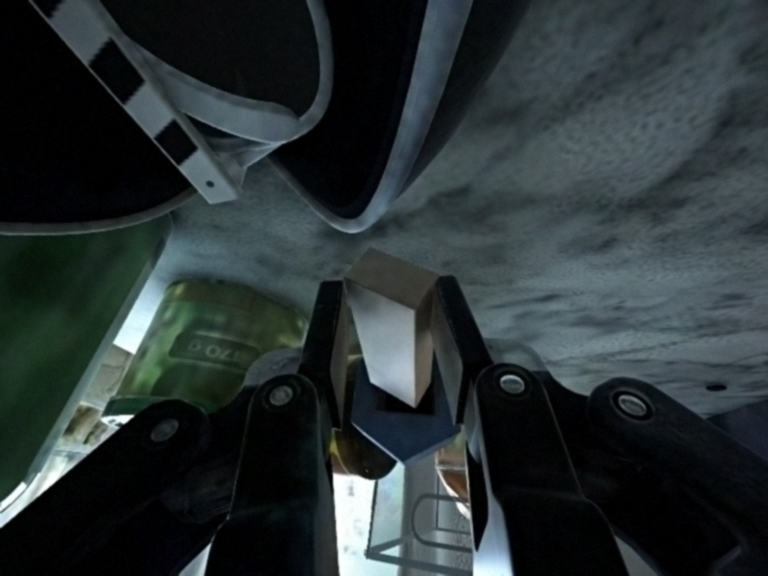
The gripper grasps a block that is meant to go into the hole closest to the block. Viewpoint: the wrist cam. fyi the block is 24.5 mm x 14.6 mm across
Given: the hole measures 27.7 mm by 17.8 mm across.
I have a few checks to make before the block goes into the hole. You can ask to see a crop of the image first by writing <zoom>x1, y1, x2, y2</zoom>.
<zoom>300, 260, 500, 460</zoom>
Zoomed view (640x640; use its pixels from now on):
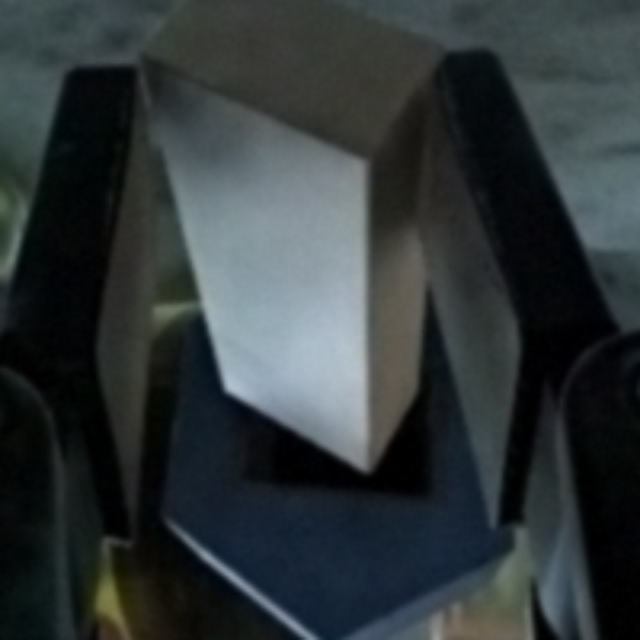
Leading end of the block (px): (320, 390)
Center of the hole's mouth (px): (340, 427)
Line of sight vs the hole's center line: 13°
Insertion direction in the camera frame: [0.09, 0.51, 0.85]
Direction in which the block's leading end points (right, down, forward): [0.07, 0.63, 0.77]
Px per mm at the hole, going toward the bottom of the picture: 6.8
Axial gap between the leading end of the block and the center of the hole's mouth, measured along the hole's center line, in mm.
Hard to tell from nearly end-on: roughly 6 to 24 mm. A side view would settle it.
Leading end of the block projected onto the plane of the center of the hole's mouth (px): (323, 407)
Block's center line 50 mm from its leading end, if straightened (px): (297, 260)
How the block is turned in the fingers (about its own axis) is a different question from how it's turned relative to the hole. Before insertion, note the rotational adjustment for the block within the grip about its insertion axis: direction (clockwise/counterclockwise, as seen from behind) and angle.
Counterclockwise, 35°
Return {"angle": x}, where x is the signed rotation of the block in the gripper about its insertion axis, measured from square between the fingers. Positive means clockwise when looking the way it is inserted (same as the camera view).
{"angle": 35}
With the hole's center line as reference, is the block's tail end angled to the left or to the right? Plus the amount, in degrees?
Right, 1°
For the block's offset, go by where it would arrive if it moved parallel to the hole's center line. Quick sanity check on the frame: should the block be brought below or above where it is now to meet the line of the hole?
Below
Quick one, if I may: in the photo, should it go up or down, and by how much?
Down, 3.1 mm
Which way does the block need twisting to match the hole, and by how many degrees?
Counterclockwise, 26°
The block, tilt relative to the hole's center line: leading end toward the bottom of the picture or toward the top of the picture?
Down
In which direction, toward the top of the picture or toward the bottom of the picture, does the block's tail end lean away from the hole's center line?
Up
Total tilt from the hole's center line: 8°
